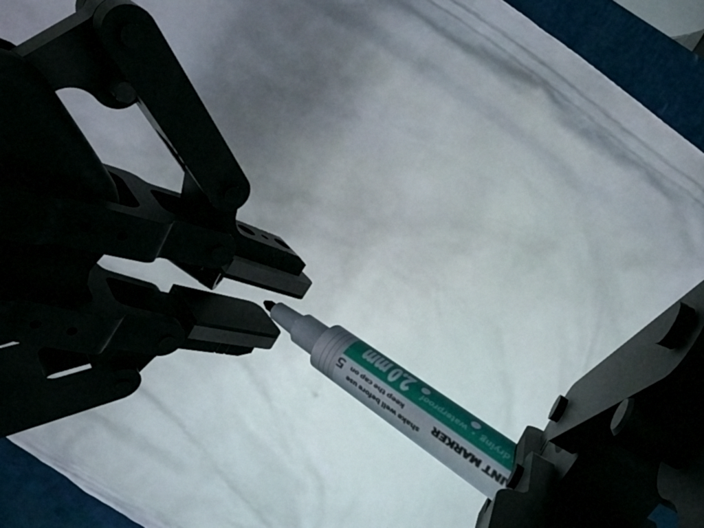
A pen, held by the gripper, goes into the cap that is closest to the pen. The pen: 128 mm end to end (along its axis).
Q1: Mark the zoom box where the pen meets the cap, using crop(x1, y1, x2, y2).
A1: crop(190, 200, 330, 340)
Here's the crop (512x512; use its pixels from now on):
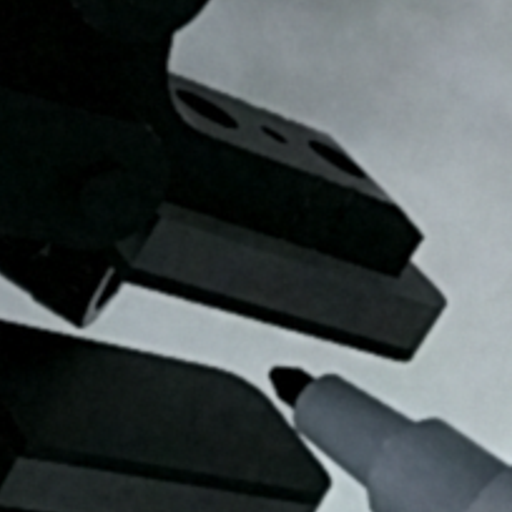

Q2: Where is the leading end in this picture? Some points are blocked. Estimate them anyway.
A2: (273, 371)

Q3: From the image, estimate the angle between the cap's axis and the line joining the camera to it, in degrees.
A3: 83°

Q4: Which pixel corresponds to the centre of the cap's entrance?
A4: (128, 261)

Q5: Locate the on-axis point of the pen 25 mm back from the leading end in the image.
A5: (451, 497)

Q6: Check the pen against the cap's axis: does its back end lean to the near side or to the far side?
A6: near side

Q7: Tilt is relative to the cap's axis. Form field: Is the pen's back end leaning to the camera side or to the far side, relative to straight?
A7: The back end leans 33° to the camera side.

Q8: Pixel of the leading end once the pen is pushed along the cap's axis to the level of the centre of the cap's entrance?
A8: (118, 275)

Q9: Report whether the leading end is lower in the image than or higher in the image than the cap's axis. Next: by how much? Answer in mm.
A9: lower, 1.7 mm

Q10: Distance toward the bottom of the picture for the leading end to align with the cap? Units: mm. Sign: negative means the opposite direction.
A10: -1.7

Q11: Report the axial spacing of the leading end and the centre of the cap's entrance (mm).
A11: 18.1 mm

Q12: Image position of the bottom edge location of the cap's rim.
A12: (95, 310)

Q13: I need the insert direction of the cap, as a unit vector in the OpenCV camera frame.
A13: [-0.84, -0.53, -0.06]

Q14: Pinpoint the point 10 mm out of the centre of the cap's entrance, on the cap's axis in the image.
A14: (213, 314)

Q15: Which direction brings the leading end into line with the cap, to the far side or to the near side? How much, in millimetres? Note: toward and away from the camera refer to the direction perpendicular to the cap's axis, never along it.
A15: 0.0 mm

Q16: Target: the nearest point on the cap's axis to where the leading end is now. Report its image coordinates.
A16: (282, 357)

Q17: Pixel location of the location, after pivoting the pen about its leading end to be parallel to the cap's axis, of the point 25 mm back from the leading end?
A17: (485, 503)

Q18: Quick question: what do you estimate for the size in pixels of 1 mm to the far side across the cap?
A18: 1.3
